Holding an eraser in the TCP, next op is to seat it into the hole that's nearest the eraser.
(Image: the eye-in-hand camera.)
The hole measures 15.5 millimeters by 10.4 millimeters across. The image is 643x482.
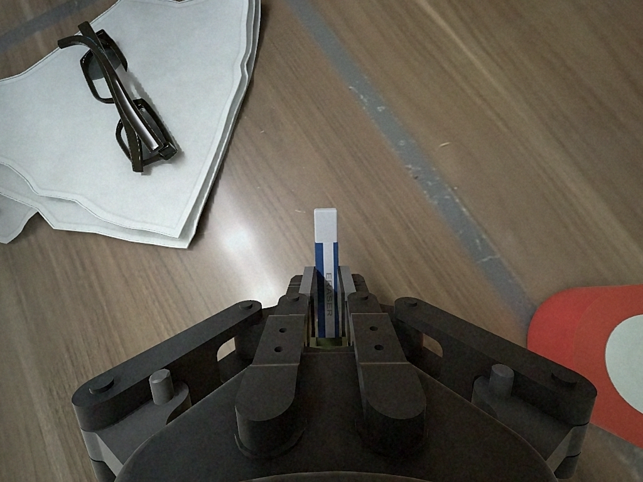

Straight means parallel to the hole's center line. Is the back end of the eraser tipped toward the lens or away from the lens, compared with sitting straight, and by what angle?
Toward the lens, 7°
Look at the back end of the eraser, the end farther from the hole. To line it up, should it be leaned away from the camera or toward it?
Away
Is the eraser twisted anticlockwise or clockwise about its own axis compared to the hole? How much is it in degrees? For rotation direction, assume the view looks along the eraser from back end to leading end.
3° anticlockwise
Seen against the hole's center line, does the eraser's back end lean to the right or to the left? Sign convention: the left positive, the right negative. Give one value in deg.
-1
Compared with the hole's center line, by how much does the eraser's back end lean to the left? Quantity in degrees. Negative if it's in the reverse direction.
-1
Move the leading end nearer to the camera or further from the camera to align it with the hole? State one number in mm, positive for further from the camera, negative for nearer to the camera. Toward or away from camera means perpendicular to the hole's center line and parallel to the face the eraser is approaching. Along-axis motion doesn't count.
-5
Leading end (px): [328, 334]
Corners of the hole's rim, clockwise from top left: [316, 336], [342, 336], [342, 346], [314, 346]
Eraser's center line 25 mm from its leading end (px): [327, 296]
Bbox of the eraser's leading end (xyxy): [318, 330, 339, 338]
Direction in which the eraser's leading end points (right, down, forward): [0.03, 0.96, 0.27]
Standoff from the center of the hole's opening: 2 mm
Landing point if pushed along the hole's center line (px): [328, 337]
